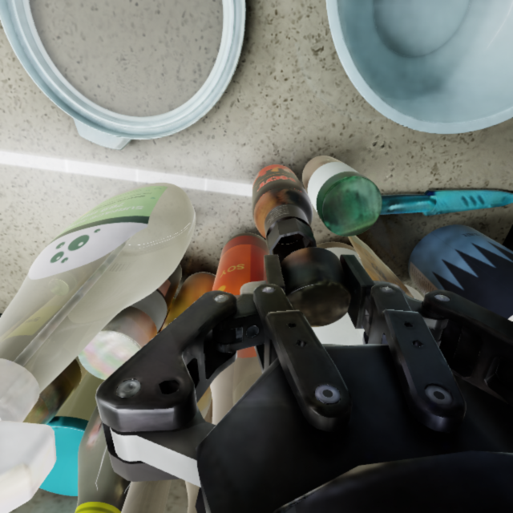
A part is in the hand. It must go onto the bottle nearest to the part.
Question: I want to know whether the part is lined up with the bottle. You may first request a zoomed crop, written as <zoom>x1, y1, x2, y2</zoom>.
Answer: <zoom>230, 180, 380, 330</zoom>
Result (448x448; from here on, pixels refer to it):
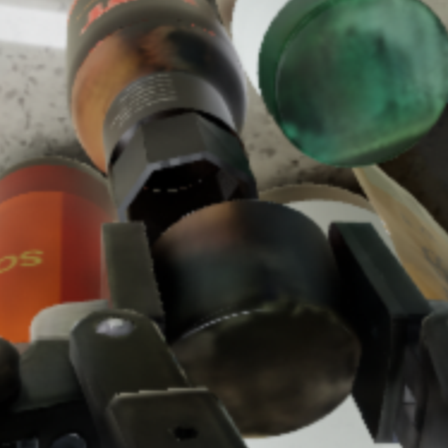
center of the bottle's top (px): x=191, y=219
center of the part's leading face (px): x=236, y=271
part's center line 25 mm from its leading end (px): x=258, y=380
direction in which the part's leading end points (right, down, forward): [-0.01, -0.66, 0.75]
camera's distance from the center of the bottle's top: 18.2 cm
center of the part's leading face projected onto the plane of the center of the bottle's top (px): x=225, y=237
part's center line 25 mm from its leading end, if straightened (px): x=262, y=348
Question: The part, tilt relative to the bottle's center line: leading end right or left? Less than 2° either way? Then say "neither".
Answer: right
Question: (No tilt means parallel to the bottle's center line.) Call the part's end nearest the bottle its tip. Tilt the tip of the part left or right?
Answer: Left
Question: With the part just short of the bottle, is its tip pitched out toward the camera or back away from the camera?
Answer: Out toward the camera
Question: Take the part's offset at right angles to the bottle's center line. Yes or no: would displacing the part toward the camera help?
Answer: Yes
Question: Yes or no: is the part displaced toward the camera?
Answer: No
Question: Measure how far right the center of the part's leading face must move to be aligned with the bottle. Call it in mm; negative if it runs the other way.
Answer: -5.3
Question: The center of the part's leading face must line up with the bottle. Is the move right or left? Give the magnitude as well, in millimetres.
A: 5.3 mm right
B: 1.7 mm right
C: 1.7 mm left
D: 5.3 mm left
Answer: D
